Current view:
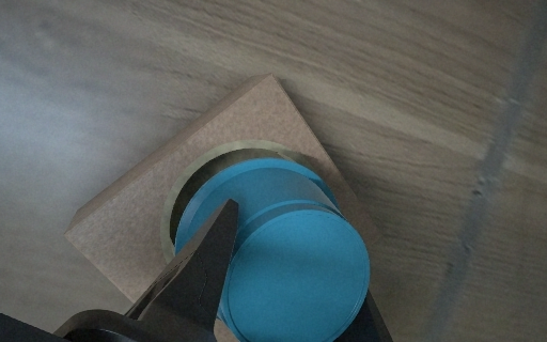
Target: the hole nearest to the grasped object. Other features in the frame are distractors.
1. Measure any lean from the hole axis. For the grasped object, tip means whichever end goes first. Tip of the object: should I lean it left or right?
Right.
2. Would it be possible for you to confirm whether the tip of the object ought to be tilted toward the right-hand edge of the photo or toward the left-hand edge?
It ought to be tilted toward the right-hand edge.
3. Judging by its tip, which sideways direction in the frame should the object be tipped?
Right
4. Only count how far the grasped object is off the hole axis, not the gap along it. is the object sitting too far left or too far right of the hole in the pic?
too far left
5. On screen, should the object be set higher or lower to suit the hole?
lower
